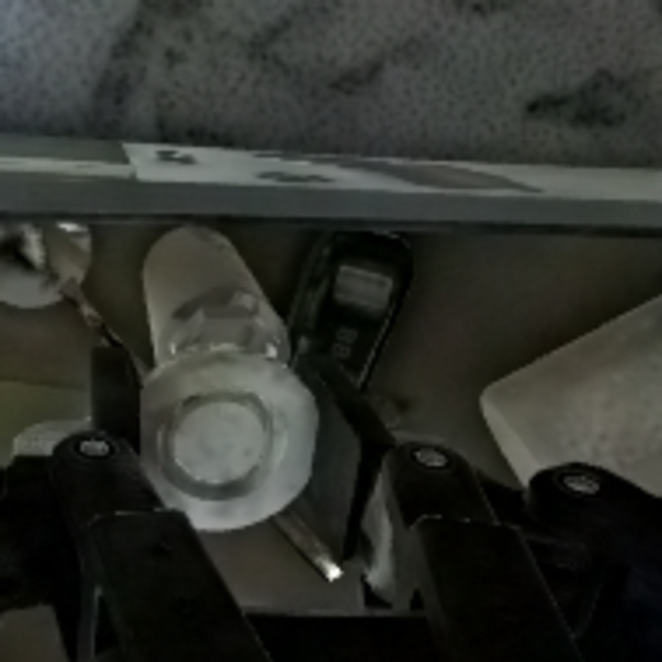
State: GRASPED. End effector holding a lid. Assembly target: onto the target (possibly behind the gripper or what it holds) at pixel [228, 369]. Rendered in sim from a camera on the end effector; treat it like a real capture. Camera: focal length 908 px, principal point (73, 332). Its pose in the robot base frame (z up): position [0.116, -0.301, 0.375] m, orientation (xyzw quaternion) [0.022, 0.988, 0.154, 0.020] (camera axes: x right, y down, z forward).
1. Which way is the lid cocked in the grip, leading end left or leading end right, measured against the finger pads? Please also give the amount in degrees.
0 degrees
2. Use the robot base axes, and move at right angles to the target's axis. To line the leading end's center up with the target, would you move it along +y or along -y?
-y
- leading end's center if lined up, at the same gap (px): (239, 400)
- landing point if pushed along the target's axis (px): (200, 380)
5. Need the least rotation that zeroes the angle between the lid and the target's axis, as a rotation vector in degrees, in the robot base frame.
[5, 2, 0]
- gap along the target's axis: 17 mm
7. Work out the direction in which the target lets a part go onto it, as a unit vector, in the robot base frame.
[0.00, 0.00, -1.00]
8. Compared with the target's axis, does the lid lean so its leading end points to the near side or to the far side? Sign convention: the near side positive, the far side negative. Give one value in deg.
5
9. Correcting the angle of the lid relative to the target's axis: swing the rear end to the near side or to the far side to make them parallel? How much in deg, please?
near side, 5 degrees
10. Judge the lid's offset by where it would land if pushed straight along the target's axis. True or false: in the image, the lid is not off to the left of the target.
False
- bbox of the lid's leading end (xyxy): [133, 342, 286, 479]
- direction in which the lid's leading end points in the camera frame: [-0.01, -0.38, 0.93]
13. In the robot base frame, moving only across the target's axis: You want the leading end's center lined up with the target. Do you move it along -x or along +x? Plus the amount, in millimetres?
-x, 5 mm
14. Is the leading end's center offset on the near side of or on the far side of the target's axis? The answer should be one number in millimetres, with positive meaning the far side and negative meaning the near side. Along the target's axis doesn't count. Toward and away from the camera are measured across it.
1
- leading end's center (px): (209, 412)
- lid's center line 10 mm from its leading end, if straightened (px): (216, 435)
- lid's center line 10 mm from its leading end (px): (218, 439)
